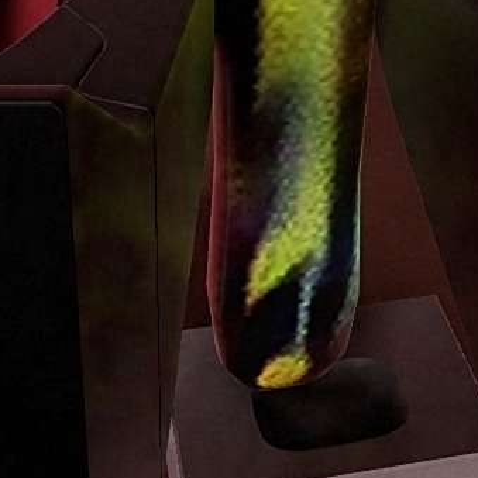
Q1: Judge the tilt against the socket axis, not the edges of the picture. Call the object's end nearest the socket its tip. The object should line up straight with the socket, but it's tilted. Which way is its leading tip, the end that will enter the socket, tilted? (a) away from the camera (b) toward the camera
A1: b
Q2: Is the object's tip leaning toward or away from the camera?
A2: It's leaning toward the camera.
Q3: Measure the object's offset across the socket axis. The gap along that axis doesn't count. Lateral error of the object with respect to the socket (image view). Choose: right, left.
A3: Left
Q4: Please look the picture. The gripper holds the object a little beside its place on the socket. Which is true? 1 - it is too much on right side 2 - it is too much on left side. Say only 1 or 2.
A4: 2
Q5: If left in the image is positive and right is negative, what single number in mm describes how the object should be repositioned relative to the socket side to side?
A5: -7 mm
